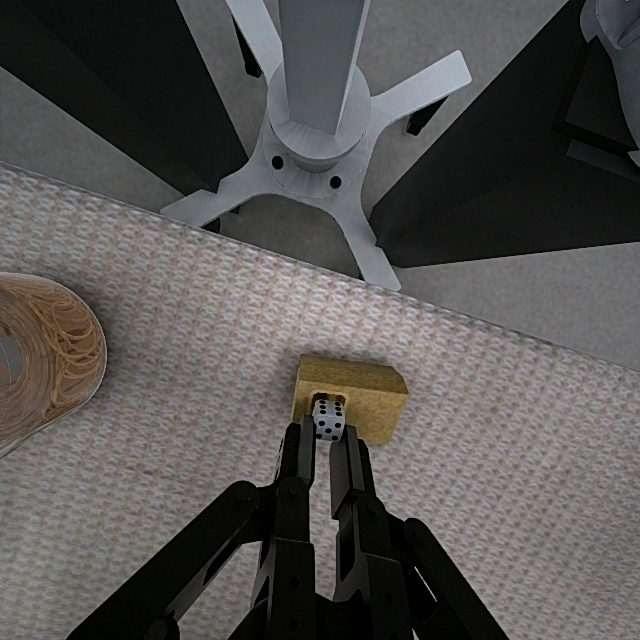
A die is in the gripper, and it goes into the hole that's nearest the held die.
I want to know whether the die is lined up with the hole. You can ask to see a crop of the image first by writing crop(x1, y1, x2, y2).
crop(290, 370, 390, 470)
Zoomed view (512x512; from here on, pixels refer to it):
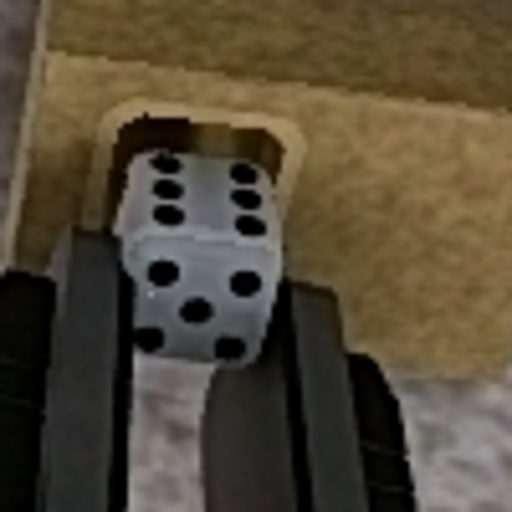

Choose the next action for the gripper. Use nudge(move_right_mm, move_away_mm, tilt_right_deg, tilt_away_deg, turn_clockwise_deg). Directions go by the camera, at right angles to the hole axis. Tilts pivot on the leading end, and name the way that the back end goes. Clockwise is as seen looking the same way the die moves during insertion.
nudge(0.2, -0.1, -1, 8, 0)

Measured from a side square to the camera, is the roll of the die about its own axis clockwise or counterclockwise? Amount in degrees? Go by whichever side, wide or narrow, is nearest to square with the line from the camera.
Clockwise, 13°

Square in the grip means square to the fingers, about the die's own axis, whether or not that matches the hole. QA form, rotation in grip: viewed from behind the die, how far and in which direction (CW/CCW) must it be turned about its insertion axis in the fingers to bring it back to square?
9° CW

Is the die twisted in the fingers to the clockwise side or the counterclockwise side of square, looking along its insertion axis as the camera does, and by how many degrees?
the counterclockwise side, 9 degrees
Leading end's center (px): (189, 207)
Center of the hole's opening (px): (191, 184)
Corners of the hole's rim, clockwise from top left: (122, 111), (290, 132), (256, 252), (96, 233)
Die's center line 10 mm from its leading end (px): (194, 273)
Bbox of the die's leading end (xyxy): [108, 139, 273, 272]
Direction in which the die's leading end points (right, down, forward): [-0.02, -0.38, 0.93]
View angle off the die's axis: 38°
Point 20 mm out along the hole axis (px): (196, 341)
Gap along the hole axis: 3.1 mm
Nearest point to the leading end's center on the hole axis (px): (192, 205)
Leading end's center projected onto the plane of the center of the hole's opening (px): (189, 185)
